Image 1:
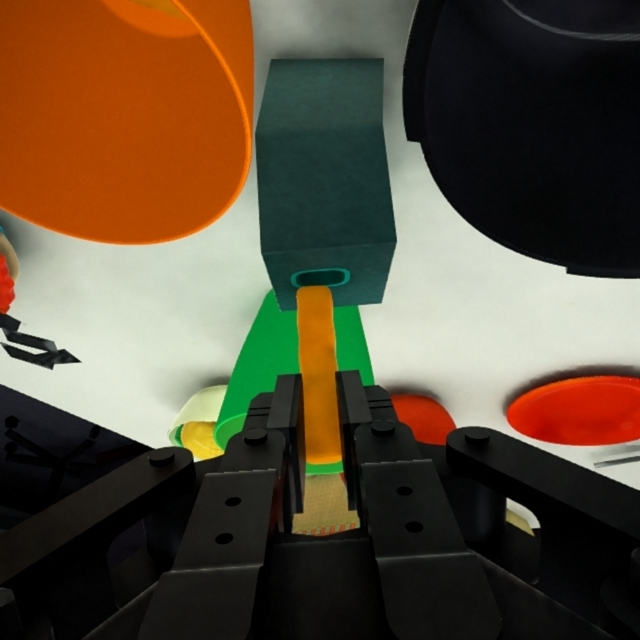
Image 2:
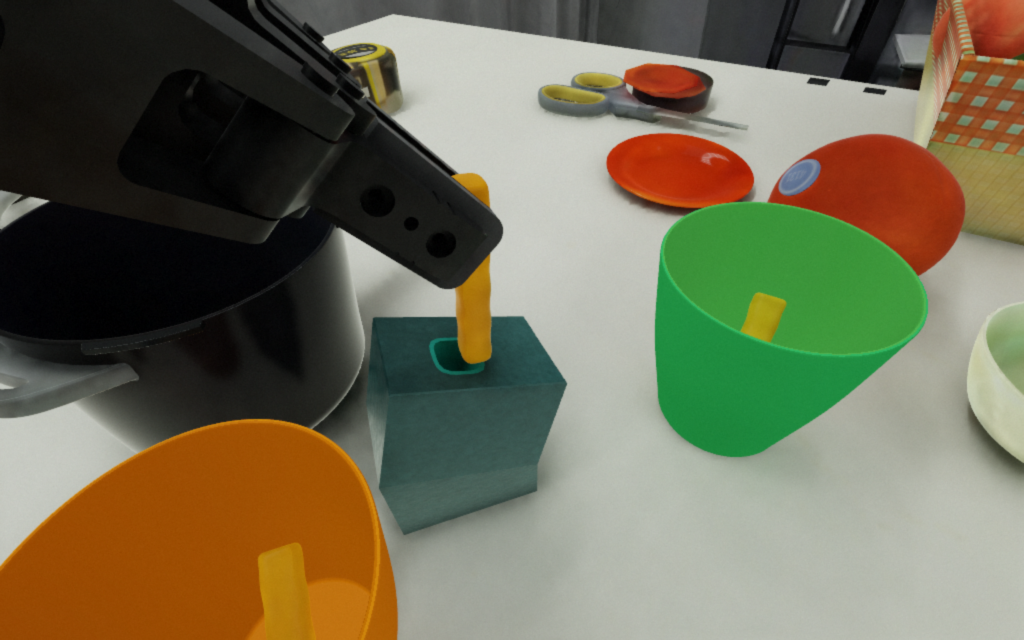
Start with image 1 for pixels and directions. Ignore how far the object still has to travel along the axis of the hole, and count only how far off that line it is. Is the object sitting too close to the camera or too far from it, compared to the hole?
Too far
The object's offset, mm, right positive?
-2.5 mm
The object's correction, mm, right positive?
2.5 mm
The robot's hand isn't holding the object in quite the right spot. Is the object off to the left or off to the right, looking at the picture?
It's off to the left.
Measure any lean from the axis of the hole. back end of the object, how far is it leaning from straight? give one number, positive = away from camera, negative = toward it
-12.6°
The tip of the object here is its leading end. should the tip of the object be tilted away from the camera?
no
